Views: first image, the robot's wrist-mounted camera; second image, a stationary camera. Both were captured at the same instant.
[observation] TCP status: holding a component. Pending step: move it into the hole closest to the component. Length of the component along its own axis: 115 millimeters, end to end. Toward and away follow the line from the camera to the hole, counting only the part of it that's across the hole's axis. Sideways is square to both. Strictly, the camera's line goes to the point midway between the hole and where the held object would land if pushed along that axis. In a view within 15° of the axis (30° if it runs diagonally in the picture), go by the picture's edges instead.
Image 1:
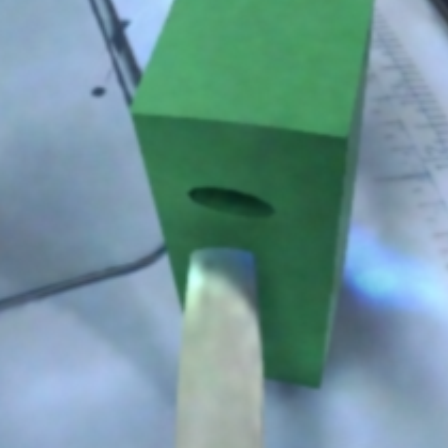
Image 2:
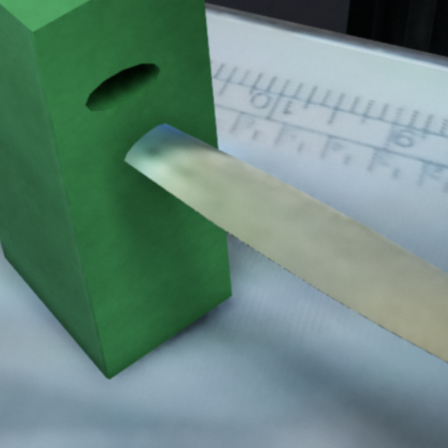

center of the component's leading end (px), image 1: [222, 254]
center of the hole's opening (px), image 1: [231, 202]
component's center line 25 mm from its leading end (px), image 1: [220, 396]
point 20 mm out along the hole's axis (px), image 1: [202, 309]
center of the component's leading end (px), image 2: [146, 143]
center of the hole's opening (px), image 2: [123, 87]
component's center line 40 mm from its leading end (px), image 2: [389, 286]
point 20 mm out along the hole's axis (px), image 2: [211, 162]
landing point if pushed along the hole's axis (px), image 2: [125, 124]
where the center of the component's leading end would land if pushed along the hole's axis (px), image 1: [229, 228]
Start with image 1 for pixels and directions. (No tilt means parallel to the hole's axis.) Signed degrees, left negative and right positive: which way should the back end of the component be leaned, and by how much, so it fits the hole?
-12°
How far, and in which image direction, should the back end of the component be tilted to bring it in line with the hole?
12° to the left
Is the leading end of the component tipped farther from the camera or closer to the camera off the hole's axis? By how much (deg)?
farther, 1°
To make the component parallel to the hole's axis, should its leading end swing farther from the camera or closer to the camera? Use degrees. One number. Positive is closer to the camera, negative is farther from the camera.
1
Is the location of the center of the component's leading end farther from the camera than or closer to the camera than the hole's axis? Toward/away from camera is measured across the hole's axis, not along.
farther
